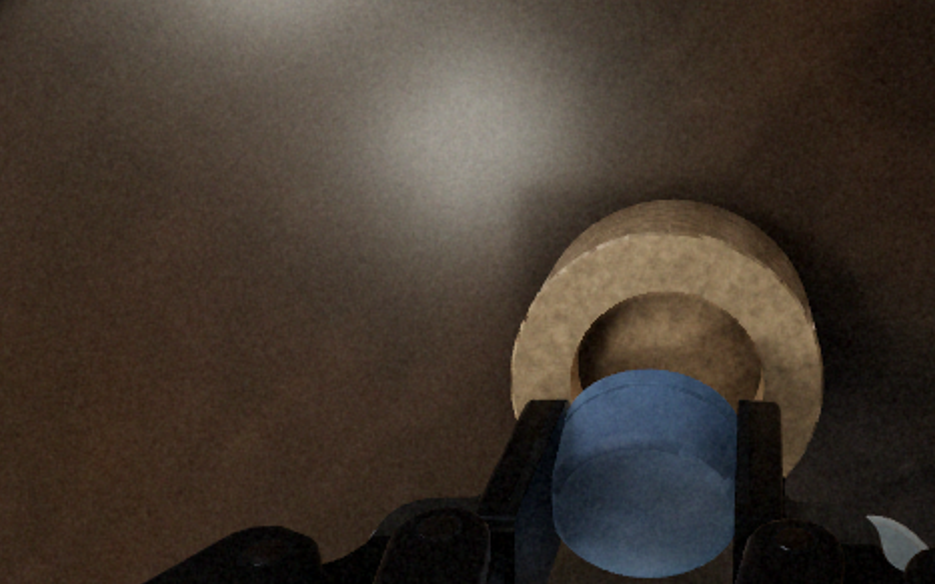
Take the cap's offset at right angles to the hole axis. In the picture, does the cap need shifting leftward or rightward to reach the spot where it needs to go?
It needs shifting rightward.

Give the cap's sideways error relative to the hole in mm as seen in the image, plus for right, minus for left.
-1.0 mm

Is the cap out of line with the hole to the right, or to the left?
left

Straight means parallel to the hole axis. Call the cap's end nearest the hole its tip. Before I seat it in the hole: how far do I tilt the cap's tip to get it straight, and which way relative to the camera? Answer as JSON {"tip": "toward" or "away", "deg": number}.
{"tip": "away", "deg": 17}

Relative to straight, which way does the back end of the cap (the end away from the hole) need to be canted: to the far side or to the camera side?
Camera side

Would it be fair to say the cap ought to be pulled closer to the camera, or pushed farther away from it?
pulled

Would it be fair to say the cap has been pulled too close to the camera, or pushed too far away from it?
pushed

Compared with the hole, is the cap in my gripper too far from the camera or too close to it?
It's too far from the camera.
